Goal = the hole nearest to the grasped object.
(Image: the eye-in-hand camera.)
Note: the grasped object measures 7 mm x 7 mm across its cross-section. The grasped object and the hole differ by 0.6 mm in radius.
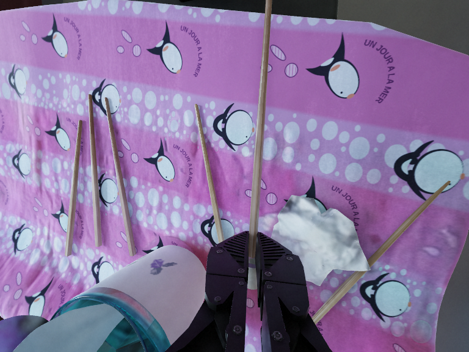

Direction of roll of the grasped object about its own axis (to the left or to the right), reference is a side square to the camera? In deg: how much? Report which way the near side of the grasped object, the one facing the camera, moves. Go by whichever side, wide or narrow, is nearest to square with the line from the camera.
Hard to tell from this view: probably between 41.0° left and 12.0° right. I'd look again from closer, or from another side.

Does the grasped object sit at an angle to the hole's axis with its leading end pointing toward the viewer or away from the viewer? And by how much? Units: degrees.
Away, 0.9°

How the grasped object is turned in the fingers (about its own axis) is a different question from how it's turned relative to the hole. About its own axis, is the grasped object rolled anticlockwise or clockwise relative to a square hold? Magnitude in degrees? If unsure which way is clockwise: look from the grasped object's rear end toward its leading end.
Can't tell exactly from this view: probably between 47.0° clockwise and 7.0° anticlockwise. A closer look or another angle would help.

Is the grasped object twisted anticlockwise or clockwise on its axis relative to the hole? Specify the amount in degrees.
Unclear from this view: probably between 55.0° clockwise and 1.0° clockwise. A closer look or another angle would help.

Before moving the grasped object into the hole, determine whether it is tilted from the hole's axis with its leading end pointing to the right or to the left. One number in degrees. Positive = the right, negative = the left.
-0.9

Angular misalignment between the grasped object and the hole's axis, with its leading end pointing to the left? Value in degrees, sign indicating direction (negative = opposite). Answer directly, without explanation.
0.9

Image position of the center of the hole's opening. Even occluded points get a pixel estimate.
(253, 261)

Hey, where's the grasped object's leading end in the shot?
(251, 257)

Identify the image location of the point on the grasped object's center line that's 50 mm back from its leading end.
(254, 209)

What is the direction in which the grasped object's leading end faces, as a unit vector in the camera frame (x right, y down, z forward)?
[-0.05, 0.99, 0.15]

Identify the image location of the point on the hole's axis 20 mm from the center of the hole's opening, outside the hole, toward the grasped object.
(253, 242)

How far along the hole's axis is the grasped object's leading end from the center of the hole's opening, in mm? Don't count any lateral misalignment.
2.9 mm

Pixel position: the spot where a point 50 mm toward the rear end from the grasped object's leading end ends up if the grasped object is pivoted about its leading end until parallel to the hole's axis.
(254, 209)

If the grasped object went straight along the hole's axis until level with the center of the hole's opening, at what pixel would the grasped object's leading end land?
(251, 260)
